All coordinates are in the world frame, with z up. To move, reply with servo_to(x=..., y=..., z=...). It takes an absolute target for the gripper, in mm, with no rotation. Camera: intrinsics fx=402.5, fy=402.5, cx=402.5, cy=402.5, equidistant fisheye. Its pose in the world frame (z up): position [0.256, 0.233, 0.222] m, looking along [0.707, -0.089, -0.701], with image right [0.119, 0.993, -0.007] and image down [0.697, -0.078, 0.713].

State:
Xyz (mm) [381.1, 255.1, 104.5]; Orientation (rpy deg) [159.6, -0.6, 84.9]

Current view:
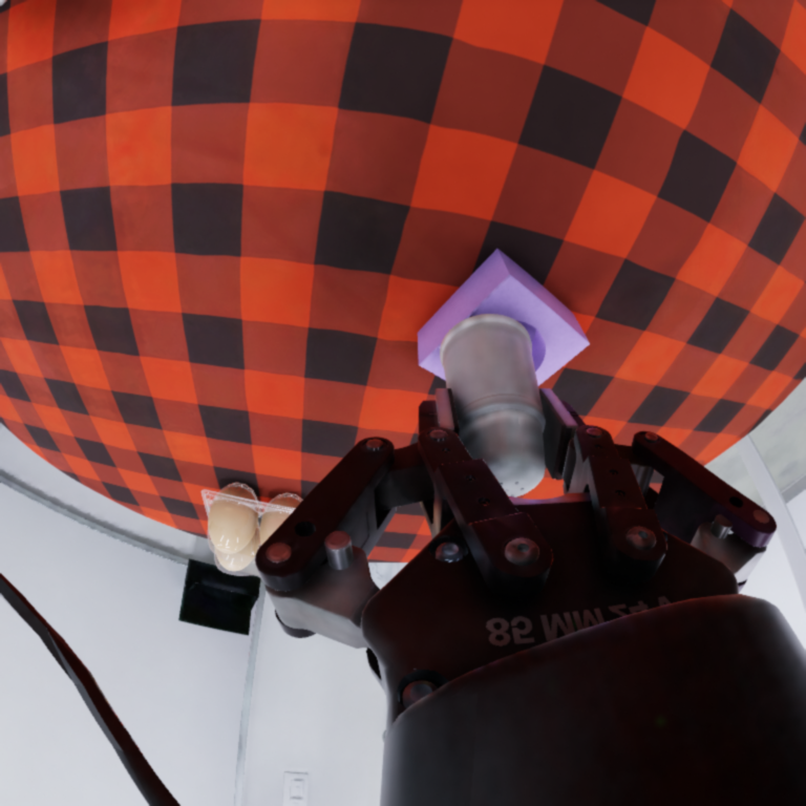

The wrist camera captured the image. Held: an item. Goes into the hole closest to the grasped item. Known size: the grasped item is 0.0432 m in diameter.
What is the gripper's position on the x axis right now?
381.1
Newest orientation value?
[159.6, -0.6, 84.9]
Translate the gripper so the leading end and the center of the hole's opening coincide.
servo_to(x=395.2, y=267.0, z=93.0)
